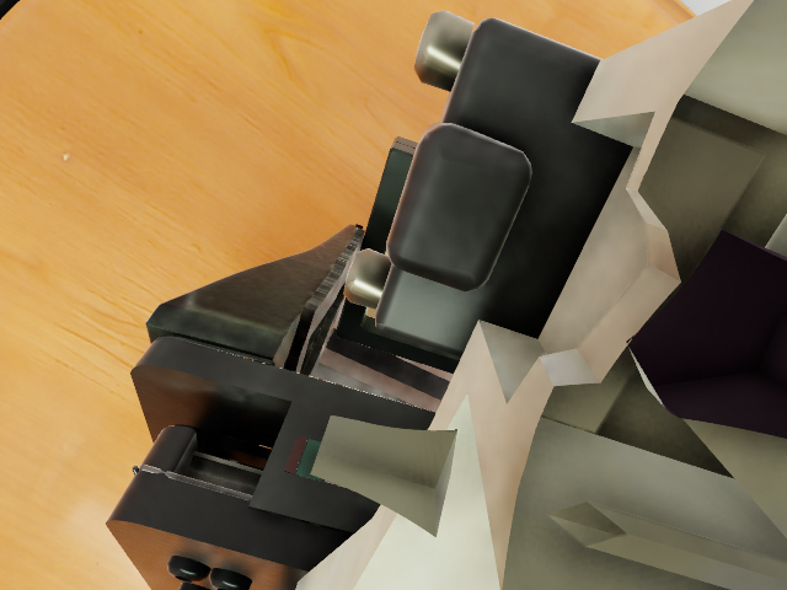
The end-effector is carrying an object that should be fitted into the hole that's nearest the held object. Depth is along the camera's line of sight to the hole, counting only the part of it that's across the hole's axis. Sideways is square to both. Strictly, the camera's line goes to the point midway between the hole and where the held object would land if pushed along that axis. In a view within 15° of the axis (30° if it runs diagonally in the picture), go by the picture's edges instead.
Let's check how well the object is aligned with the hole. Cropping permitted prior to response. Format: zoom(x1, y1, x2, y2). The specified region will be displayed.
zoom(270, 190, 620, 540)
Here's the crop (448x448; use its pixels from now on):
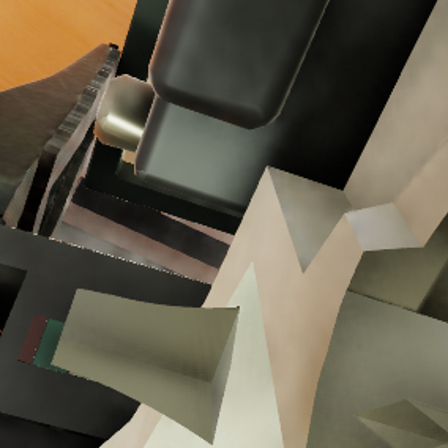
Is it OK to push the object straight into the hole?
No. Tilt the object's tail end 5.1° right and 12.0° farther from the camera, pivoting on its leading end. Then push it straight in.
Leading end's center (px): (201, 210)
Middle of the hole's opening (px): (184, 238)
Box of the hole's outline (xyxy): [70, 176, 292, 303]
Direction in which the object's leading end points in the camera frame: [-0.29, 0.78, 0.56]
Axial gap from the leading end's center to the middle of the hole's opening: 11.4 mm
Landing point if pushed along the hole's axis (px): (183, 239)
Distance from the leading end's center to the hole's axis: 0.6 mm
